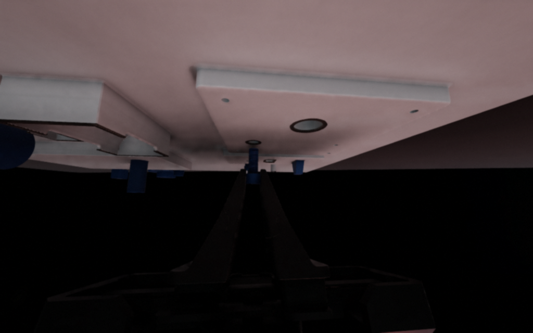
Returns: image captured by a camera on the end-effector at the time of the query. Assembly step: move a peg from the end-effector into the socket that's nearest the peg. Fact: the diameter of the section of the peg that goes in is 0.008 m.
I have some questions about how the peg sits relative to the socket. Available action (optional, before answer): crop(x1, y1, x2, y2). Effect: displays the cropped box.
crop(200, 110, 300, 210)
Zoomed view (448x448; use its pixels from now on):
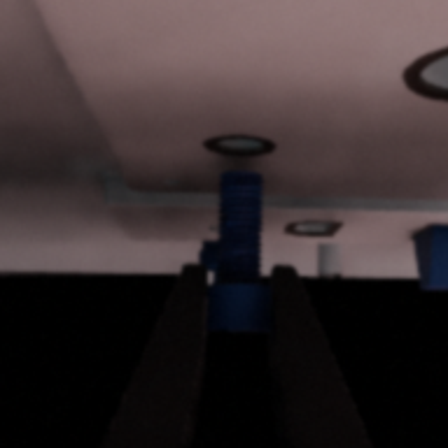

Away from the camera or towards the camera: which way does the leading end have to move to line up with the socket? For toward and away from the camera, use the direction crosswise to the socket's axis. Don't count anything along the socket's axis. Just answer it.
Towards
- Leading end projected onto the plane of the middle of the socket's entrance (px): (242, 151)
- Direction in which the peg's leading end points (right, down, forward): [0.01, -0.99, 0.12]
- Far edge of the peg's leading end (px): (241, 180)
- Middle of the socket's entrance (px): (239, 146)
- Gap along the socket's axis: 4.7 mm
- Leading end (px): (241, 175)
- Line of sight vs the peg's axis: 77°
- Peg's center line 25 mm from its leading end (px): (238, 313)

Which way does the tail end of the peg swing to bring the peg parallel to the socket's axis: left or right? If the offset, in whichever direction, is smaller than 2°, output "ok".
ok
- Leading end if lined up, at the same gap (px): (239, 171)
